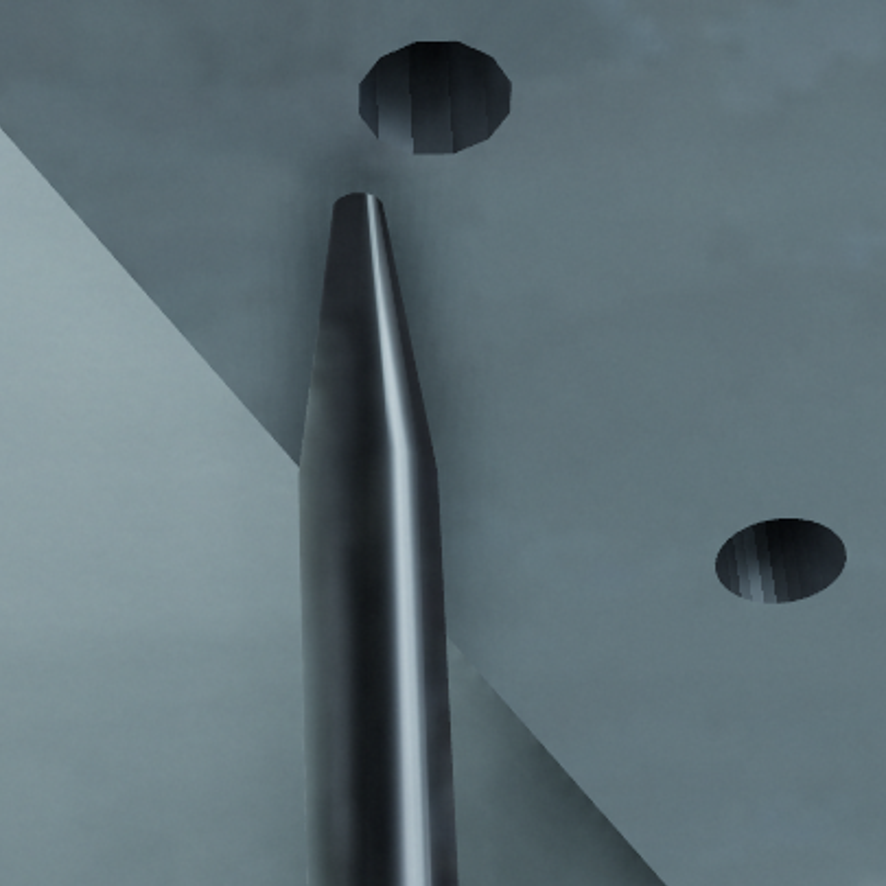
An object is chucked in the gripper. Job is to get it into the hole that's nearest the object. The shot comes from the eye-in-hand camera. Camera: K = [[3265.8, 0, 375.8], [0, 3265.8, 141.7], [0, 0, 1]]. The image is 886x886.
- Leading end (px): (358, 207)
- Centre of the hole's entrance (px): (434, 98)
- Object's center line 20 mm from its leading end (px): (375, 721)
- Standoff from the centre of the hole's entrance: 1 mm
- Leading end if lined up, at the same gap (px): (436, 125)
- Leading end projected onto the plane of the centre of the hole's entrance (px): (357, 180)
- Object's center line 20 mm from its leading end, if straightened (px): (372, 655)

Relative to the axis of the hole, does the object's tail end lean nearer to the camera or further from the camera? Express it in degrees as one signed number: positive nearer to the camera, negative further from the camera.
-11

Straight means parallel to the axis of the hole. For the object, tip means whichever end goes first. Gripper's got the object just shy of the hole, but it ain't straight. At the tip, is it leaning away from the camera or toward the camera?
Toward

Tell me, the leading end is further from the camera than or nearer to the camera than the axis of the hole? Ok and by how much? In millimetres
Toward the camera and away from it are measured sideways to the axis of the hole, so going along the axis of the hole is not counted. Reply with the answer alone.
Further, 4 mm

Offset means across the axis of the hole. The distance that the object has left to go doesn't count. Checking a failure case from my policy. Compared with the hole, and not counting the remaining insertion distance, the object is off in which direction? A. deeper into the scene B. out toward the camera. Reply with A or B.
A

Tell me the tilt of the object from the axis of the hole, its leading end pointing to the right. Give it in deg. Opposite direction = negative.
0
